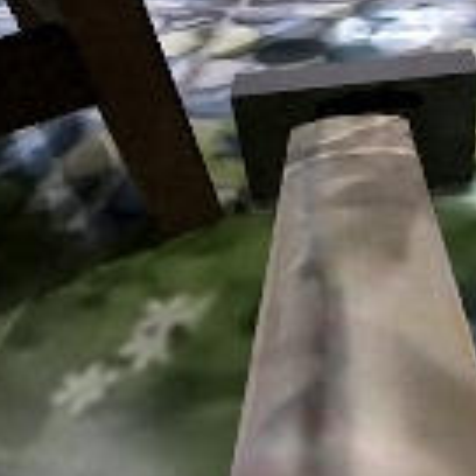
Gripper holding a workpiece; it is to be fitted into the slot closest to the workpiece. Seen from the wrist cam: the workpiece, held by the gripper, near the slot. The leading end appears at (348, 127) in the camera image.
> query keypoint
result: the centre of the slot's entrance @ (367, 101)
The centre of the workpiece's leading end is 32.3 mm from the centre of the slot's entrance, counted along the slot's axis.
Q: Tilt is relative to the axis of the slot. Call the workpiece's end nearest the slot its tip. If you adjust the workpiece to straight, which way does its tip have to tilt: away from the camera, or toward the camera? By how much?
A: Toward the camera, 11 degrees

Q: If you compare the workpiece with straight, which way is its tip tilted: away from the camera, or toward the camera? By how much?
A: Away from the camera, 11 degrees

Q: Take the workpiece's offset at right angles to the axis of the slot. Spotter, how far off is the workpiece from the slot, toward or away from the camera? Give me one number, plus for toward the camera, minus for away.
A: +6.2 mm

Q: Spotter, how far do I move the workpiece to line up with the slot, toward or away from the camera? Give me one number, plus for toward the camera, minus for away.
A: -6.2 mm

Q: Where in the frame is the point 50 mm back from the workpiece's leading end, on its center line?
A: (351, 172)

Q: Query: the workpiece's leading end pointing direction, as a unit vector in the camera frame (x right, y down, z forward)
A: [0.03, -0.53, 0.85]

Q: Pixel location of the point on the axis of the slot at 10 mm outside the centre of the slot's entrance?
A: (369, 112)

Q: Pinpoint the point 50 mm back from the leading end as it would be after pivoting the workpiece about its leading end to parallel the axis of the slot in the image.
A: (353, 198)

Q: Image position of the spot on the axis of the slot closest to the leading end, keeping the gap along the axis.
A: (372, 138)

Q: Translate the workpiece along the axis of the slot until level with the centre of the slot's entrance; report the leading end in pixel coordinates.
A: (346, 90)
